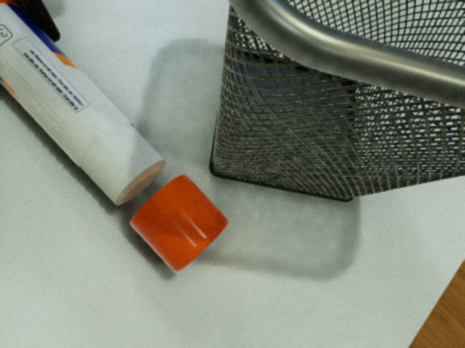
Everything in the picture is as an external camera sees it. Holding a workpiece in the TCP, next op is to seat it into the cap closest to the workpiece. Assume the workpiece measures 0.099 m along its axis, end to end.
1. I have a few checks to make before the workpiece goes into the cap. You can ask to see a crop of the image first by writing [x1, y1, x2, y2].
[10, 20, 280, 290]
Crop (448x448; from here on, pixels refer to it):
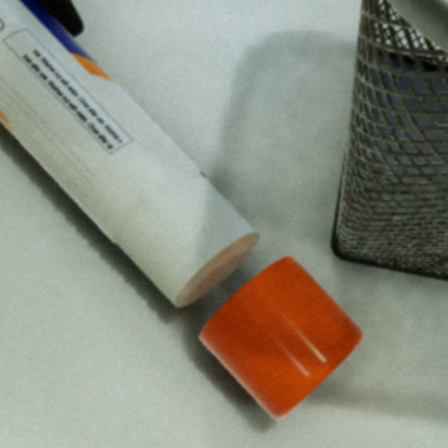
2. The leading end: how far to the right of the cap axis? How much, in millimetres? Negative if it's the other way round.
-0.5
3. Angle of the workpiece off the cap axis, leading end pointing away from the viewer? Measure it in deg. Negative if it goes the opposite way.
0
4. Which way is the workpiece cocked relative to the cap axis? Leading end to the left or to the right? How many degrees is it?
0°
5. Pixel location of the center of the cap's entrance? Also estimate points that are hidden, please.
[247, 297]
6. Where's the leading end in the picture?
[218, 270]
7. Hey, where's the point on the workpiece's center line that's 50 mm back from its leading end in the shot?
[75, 117]
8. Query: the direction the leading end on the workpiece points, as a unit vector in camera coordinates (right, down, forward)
[0.69, 0.72, -0.07]
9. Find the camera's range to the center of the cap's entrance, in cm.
13.4 cm
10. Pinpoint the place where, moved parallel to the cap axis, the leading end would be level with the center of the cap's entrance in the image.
[246, 299]
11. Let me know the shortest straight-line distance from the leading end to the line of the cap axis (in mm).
1.7 mm
